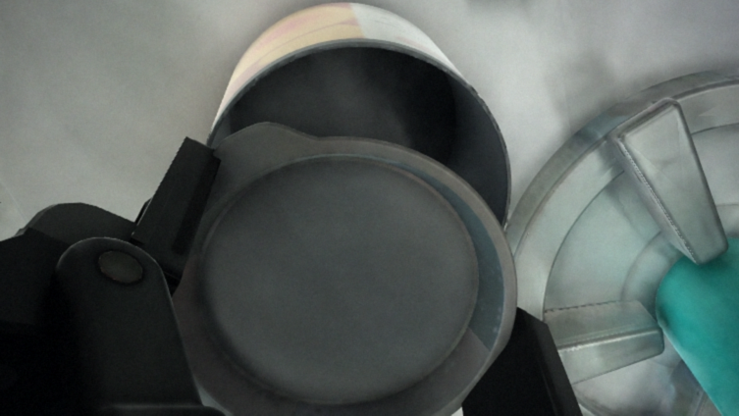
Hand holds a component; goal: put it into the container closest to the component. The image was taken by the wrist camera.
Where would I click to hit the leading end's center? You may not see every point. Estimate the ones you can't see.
(339, 287)
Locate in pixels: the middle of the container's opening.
(358, 201)
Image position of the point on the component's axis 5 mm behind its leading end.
(340, 300)
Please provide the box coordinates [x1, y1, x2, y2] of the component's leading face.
[191, 148, 482, 405]
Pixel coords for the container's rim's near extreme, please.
(340, 46)
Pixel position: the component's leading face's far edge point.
(355, 404)
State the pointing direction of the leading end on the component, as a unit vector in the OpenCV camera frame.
[-0.08, -0.38, 0.92]
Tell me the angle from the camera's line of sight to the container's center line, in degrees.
22
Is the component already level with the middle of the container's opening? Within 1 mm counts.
No
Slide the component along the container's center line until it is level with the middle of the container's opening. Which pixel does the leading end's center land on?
(337, 267)
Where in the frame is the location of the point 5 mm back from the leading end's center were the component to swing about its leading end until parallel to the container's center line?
(340, 300)
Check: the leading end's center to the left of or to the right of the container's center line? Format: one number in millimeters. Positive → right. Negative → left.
-6
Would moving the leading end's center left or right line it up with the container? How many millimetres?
6 mm right
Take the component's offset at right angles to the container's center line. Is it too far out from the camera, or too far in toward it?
Too far out from the camera, 14 mm.
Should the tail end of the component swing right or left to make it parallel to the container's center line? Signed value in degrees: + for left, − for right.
-1
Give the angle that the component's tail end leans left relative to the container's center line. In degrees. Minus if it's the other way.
1
